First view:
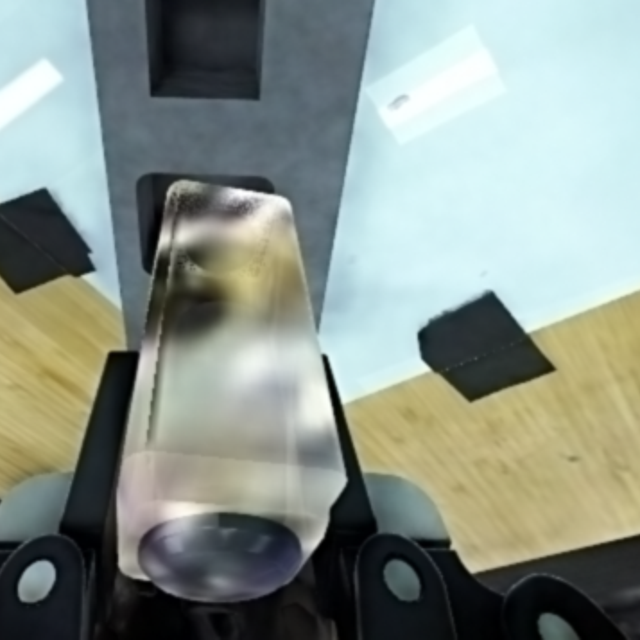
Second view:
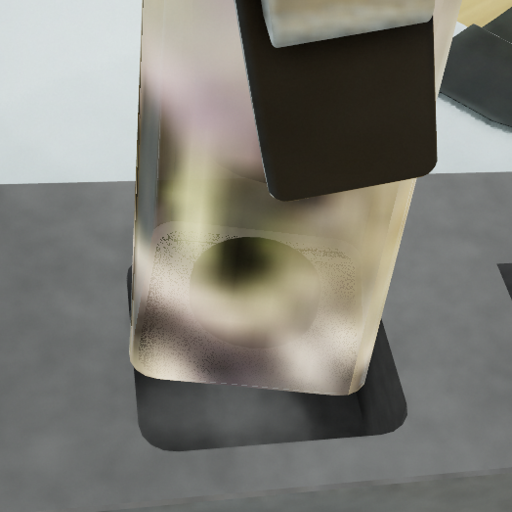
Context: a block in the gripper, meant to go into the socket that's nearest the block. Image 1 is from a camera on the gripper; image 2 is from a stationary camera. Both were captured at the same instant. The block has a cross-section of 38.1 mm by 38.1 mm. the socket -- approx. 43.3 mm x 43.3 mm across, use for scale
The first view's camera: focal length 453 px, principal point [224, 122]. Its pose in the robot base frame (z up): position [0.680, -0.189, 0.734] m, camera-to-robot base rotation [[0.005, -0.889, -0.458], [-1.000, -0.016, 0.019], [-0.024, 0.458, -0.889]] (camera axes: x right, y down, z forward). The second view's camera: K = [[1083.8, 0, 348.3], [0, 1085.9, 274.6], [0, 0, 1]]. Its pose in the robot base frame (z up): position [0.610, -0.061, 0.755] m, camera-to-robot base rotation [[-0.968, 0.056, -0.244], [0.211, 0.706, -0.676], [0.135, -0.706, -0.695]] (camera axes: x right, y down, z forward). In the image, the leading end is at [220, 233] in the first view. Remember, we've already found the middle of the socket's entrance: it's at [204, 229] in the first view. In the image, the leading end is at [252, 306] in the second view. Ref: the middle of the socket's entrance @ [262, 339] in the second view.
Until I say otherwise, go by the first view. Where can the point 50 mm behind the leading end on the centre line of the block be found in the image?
[220, 389]

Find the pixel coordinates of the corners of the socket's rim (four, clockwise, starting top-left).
[134, 172], [275, 176], [266, 280], [143, 276]

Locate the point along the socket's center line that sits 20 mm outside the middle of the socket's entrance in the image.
[200, 276]

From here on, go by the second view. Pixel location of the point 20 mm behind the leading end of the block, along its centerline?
[265, 217]

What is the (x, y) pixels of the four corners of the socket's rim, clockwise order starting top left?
[124, 255], [360, 245], [415, 432], [140, 454]

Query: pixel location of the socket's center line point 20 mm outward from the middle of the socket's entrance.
[272, 253]

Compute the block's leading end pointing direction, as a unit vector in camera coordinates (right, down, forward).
[-0.16, 0.73, 0.67]

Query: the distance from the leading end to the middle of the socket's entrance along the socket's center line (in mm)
2.5 mm

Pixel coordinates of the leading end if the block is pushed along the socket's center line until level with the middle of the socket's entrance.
[251, 316]

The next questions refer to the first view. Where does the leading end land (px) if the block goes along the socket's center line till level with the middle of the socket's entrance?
[220, 228]

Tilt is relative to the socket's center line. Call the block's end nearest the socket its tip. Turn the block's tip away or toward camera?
away

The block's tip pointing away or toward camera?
toward

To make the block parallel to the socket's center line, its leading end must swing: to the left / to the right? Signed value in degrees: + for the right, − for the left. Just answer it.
2

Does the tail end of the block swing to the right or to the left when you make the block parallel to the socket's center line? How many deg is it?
left, 2°

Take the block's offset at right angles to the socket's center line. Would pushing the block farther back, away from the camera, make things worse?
No

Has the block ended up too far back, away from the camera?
No

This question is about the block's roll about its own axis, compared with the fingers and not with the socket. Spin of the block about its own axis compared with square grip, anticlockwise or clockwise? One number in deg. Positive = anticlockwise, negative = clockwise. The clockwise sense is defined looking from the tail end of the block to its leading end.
-10

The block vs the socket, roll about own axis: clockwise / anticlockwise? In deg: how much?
clockwise, 11°

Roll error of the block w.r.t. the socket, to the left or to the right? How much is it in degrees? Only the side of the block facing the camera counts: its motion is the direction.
right, 11°
